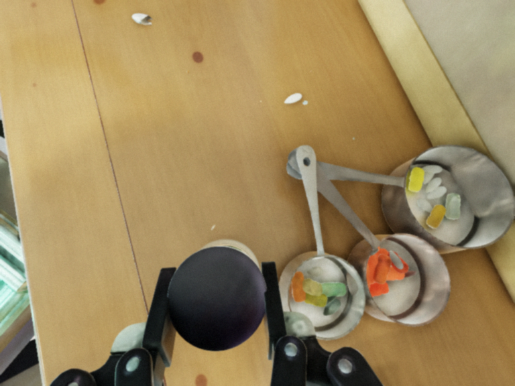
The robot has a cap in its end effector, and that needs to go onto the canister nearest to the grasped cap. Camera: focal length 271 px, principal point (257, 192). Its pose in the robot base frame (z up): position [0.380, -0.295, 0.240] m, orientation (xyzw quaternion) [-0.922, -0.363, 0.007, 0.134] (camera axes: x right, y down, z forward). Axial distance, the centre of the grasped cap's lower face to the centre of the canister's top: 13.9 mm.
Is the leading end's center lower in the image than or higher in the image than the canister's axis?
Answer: Lower
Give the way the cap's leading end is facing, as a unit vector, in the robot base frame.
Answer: [-0.02, 0.08, -1.00]
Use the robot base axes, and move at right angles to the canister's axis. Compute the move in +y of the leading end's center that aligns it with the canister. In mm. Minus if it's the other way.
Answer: 6.0
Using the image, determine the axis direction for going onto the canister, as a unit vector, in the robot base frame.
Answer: [0.00, 0.00, -1.00]
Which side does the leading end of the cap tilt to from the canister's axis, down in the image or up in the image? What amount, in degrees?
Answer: Up, 4°
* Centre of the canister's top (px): (223, 276)
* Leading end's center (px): (219, 292)
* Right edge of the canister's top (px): (259, 275)
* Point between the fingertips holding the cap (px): (220, 274)
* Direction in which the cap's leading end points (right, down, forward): [-0.05, 0.18, 0.98]
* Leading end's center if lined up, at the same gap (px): (222, 277)
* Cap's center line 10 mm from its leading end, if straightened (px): (218, 294)
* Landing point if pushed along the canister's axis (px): (221, 289)
